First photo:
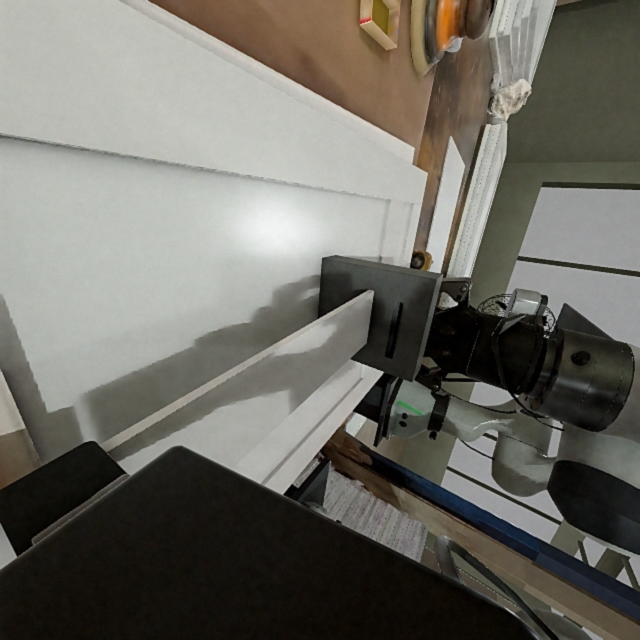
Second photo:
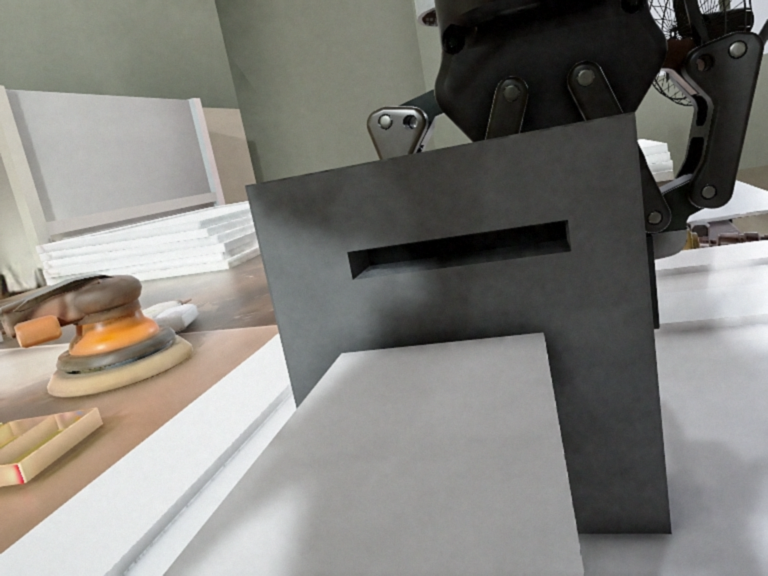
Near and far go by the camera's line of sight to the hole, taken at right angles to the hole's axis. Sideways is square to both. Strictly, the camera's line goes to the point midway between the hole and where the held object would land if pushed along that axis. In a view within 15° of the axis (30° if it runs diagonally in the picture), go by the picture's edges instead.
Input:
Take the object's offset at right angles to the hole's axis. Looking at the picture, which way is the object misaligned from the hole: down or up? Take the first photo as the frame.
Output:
Up

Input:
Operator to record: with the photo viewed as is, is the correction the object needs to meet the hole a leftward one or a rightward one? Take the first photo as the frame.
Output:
Rightward

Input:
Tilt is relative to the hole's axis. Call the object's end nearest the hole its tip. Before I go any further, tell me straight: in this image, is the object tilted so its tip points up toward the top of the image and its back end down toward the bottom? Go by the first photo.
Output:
Yes
